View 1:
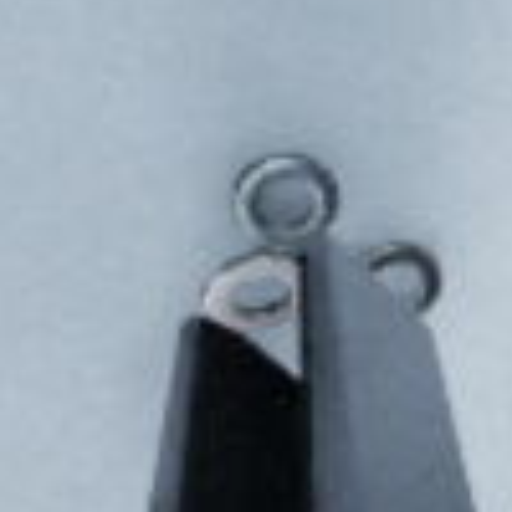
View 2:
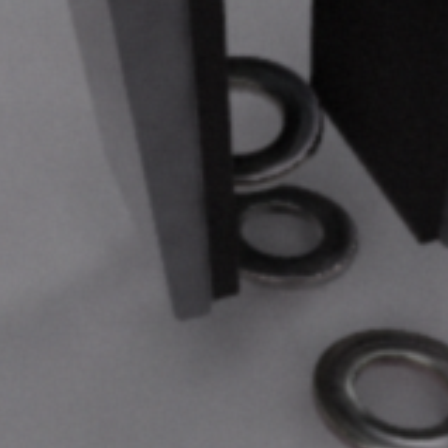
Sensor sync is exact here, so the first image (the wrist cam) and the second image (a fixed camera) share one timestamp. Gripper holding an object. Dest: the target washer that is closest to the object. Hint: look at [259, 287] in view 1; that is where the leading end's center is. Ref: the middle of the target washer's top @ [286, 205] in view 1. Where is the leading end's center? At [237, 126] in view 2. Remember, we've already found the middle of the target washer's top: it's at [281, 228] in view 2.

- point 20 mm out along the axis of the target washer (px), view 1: [298, 268]
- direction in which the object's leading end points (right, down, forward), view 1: [-0.18, -0.74, 0.65]
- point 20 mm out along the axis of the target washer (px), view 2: [302, 109]
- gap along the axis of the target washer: 18 mm
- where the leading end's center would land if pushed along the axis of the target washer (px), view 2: [223, 235]
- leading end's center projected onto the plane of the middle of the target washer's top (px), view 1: [251, 228]

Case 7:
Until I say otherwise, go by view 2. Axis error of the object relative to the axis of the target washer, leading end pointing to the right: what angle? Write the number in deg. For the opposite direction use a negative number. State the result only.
0

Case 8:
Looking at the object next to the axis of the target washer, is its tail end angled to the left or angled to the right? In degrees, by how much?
0°

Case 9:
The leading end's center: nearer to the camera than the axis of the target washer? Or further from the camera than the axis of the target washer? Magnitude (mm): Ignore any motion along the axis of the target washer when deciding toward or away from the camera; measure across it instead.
nearer, 3 mm

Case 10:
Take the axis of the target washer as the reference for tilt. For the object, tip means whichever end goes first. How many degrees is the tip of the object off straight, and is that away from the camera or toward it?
18°, away from the camera

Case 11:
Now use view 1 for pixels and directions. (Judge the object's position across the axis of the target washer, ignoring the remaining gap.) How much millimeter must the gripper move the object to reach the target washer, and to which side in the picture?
7 mm to the right

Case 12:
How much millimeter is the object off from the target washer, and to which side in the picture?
7 mm to the left

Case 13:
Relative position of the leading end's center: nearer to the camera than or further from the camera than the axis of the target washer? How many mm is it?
further, 4 mm

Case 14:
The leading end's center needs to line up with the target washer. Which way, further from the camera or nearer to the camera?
nearer
